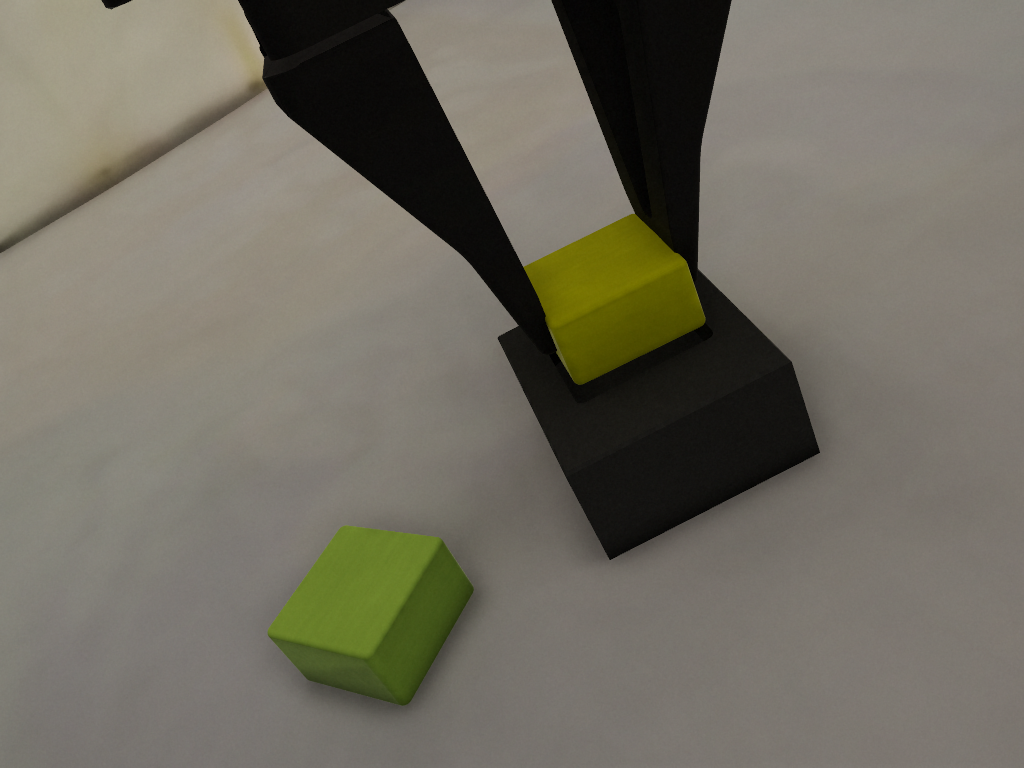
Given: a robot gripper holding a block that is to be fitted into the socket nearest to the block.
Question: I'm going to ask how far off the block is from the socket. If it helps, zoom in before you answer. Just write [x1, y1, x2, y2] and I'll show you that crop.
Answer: [420, 130, 790, 500]
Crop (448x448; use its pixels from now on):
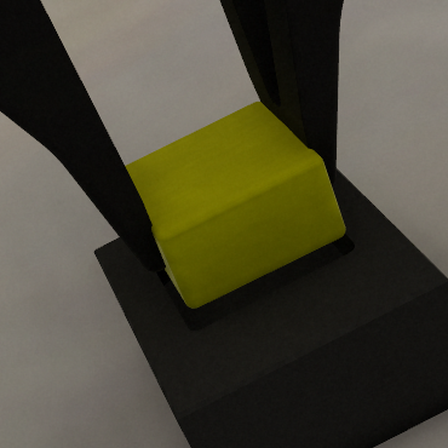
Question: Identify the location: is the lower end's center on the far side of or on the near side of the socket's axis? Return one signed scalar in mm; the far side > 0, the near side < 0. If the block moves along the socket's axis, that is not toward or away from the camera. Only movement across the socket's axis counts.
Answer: -2.2
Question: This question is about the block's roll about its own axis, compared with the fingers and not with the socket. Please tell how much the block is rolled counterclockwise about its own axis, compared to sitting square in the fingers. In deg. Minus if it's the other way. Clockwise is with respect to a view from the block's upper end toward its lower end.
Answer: 0
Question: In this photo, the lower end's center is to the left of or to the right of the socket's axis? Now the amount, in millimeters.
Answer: right, 0.5 mm
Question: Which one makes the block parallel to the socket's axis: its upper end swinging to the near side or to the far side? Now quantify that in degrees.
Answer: near side, 1 degree
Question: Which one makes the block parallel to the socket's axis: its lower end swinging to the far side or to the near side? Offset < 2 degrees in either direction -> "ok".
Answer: ok
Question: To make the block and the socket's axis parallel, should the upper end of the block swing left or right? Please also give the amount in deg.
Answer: left, 1 degree
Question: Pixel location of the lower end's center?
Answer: [241, 236]
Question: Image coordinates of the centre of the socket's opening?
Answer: [243, 248]
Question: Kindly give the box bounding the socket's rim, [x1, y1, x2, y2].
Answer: [142, 172, 358, 334]
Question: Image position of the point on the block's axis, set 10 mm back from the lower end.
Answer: [222, 188]
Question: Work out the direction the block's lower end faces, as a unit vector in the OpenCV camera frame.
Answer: [0.37, 0.76, 0.53]
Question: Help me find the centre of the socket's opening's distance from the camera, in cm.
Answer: 20.1 cm
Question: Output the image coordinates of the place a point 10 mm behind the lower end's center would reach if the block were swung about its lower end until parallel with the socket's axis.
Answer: [221, 189]
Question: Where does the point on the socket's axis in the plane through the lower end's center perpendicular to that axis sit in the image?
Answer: [236, 231]
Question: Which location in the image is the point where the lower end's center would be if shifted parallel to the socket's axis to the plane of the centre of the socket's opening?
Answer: [248, 253]
